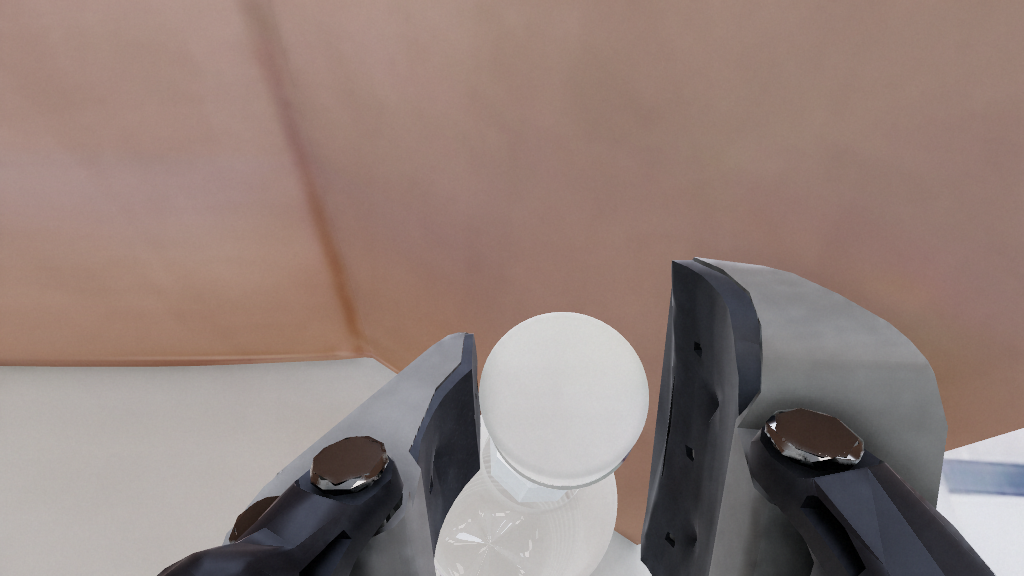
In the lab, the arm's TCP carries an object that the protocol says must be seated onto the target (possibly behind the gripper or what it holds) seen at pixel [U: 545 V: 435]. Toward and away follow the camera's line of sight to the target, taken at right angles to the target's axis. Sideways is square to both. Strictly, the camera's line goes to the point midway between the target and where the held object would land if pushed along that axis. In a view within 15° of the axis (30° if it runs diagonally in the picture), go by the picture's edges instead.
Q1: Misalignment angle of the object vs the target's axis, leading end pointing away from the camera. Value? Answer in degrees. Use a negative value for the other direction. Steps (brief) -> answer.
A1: Leading end at (562, 409)
20 mm back along its center line: (561, 388)
If it were straight, that would be at (584, 373)
The difference has a component of 22.9 px nearer to the camera
At about 4.99 px/mm, that's 22.9 / 4.99 = 4.6 mm
Its tail end leans asin(4.6 / 20) = 13° that way, so its leading end points further from the camera
Answer: 13
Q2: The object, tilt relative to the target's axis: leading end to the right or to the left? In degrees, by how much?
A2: 6 deg right
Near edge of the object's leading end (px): (524, 478)
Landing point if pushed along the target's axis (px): (546, 436)
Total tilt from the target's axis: 15 deg
